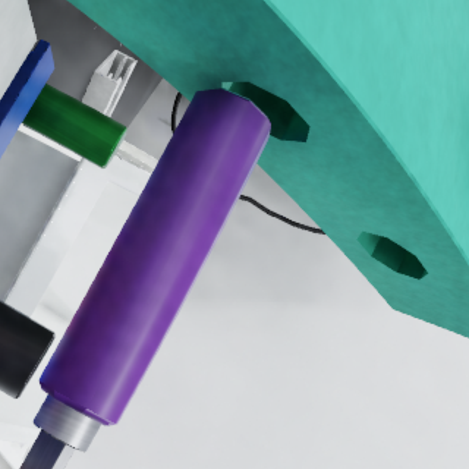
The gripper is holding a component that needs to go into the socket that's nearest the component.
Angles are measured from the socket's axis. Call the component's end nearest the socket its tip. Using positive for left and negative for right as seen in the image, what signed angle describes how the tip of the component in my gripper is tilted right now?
2.2°

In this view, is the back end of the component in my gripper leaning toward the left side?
No

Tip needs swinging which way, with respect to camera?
Toward the camera.

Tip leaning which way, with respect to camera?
Away from the camera.

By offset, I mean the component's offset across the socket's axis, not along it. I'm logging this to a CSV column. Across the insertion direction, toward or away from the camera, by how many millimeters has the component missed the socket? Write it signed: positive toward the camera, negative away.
-2
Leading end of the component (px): (235, 109)
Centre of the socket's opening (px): (265, 112)
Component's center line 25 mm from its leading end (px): (188, 200)
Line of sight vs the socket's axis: 66.3°
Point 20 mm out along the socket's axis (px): (224, 184)
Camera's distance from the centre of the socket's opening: 15.8 cm
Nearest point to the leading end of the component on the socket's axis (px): (260, 120)
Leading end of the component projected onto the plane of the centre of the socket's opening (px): (240, 101)
